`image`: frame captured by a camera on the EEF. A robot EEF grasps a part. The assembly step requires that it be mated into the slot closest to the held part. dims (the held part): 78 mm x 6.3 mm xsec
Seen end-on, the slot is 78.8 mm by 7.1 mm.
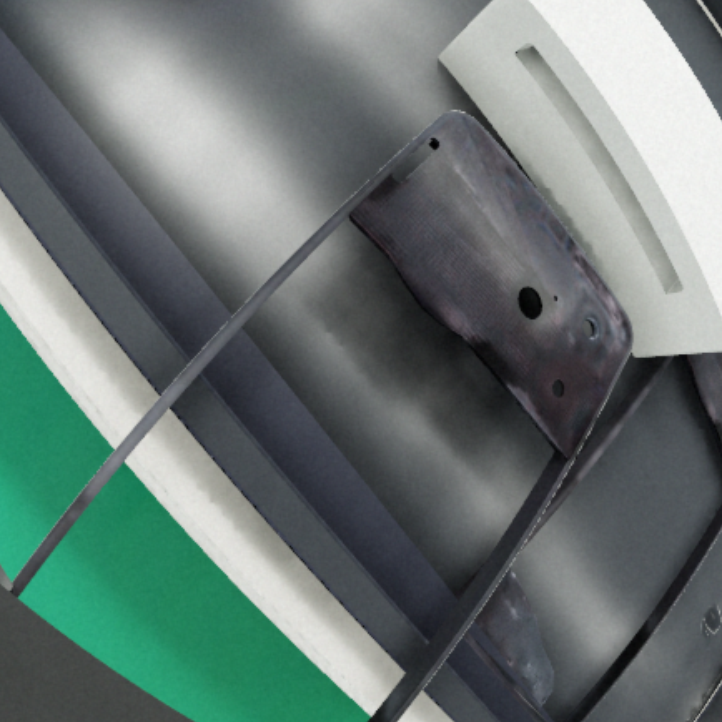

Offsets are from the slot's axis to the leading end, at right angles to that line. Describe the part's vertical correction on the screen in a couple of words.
Move it up
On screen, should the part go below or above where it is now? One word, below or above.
above
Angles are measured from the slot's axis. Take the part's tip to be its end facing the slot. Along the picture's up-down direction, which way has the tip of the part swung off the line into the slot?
Upward
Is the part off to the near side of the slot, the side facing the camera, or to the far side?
far
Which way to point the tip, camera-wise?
Toward the camera.
